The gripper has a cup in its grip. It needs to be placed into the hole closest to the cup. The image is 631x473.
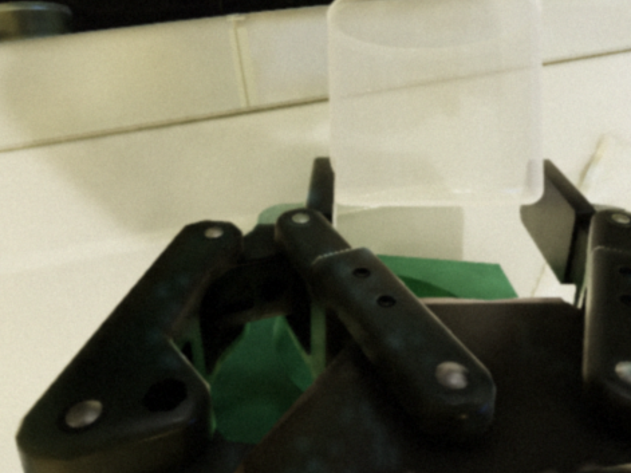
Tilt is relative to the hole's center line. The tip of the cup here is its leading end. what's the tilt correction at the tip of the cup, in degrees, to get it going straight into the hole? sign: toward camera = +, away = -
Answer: -24°

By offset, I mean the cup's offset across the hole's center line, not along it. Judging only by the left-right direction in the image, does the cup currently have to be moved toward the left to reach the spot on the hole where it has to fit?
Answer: Yes

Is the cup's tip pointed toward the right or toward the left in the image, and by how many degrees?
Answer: Toward the right, 11°

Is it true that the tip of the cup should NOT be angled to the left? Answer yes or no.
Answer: no

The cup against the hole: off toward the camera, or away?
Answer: away

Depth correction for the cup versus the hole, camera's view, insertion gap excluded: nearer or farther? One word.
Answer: nearer

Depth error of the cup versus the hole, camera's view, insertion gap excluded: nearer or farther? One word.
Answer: farther
